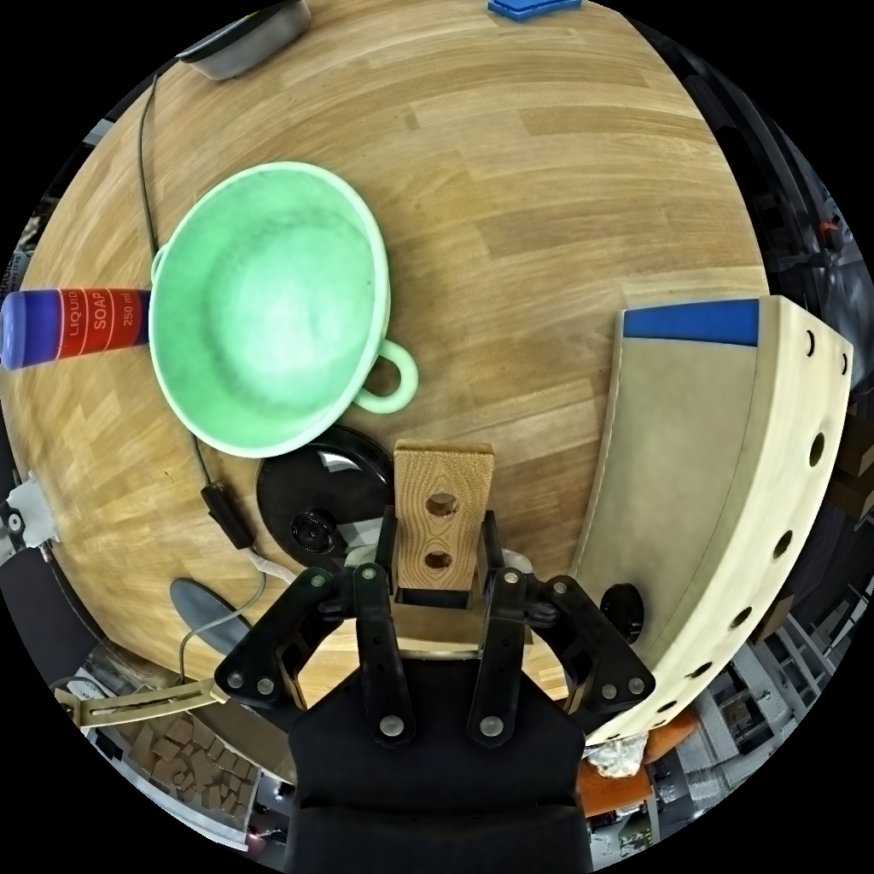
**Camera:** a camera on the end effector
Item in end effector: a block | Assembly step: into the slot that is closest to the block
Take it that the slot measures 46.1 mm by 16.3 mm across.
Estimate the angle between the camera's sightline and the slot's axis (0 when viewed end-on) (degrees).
44.0°
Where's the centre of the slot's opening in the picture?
(434,597)
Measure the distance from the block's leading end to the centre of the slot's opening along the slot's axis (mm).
30.4 mm
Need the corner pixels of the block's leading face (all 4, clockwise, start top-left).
(400,574), (469,576), (470,590), (398,588)
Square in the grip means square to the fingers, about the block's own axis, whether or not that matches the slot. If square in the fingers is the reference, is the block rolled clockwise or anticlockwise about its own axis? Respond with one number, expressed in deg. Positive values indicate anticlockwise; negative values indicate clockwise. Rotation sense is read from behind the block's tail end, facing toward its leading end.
+0.1
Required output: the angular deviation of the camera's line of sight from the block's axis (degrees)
36.8°
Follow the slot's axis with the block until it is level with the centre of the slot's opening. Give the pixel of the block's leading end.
(432,616)
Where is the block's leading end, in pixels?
(434,583)
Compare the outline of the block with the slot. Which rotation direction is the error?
Counterclockwise
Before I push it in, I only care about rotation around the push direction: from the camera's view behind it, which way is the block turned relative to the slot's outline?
Counterclockwise
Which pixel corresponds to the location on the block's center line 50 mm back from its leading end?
(439,519)
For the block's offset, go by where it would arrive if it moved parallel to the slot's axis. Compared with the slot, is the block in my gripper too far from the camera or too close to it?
It's too close to the camera.
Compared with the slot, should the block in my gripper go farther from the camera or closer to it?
It should go farther from the camera.
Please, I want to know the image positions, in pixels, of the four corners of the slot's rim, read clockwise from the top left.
(402,585), (468,591), (468,608), (397,602)
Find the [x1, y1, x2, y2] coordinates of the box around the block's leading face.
[398, 574, 470, 590]
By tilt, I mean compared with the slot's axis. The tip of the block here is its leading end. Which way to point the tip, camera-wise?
Toward the camera.
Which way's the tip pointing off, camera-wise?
Away from the camera.
